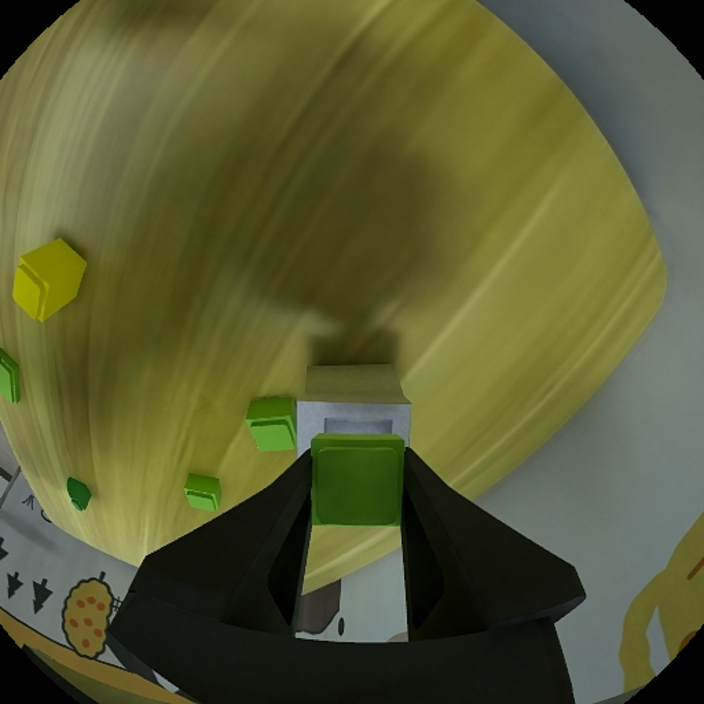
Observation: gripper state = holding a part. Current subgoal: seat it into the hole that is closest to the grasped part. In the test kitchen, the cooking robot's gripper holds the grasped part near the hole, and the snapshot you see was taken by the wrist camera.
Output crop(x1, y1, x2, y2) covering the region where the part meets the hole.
crop(280, 380, 470, 570)
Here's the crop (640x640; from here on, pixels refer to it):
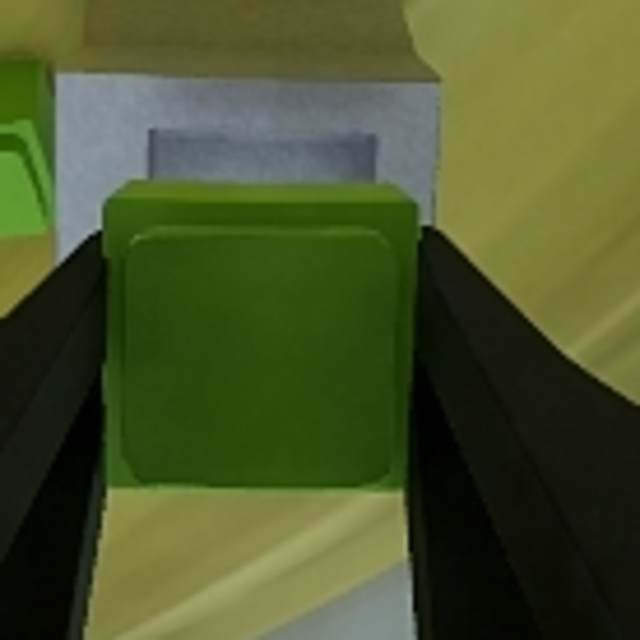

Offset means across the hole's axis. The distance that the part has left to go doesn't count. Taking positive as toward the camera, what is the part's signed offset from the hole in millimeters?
+2 mm

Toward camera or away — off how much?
2 mm toward the camera.

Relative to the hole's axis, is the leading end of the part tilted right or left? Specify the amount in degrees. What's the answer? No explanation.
0.0°

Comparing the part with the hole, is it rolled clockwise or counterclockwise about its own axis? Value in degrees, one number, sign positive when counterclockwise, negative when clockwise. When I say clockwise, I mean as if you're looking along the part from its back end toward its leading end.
1.2

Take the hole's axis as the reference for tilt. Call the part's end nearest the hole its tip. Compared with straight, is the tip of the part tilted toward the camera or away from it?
The tip is tilted 9.8° away from the camera.

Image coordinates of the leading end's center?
x=259, y=312

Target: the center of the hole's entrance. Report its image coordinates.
x=259, y=240

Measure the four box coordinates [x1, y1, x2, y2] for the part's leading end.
[125, 179, 396, 433]

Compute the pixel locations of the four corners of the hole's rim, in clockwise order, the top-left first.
x=146, y=127, x=378, y=134, x=366, y=343, x=145, y=337

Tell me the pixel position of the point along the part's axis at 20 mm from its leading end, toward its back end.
x=259, y=356

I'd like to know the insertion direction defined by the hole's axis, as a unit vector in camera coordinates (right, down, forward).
[0.02, -0.01, 1.00]

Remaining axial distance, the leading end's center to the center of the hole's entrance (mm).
33 mm

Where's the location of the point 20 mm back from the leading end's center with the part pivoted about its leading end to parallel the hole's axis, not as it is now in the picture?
x=259, y=387

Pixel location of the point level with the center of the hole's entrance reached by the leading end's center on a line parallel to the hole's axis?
x=259, y=228

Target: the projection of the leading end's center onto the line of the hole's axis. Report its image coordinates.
x=259, y=327

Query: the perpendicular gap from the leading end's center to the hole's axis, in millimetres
2 mm

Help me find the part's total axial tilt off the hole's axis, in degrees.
9.8°
